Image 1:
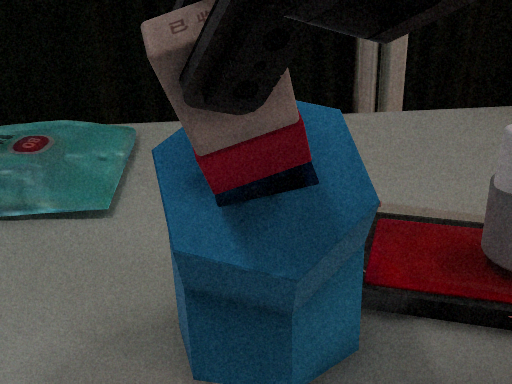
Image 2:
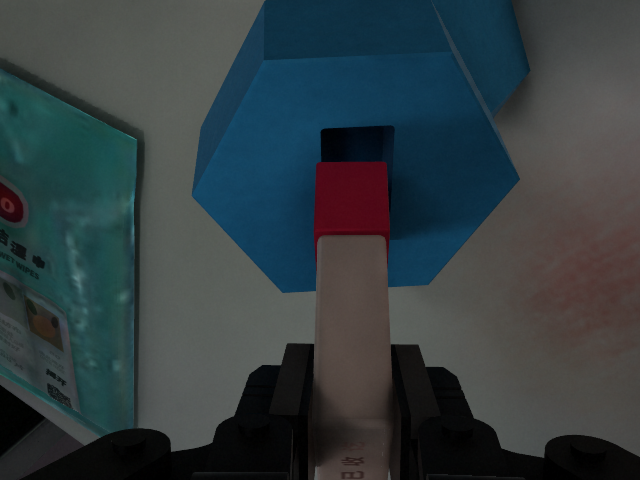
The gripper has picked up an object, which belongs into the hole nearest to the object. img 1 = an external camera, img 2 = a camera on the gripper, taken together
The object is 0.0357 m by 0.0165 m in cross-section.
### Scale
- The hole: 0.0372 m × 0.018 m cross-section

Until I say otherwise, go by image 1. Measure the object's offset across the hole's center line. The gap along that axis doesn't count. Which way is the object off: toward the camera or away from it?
Away from the camera, 1.6 mm.
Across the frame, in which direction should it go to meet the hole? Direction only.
right
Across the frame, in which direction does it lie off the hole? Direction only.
left
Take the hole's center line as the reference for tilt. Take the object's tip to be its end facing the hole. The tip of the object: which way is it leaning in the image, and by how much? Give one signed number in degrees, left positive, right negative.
-12°
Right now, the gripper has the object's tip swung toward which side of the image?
Right
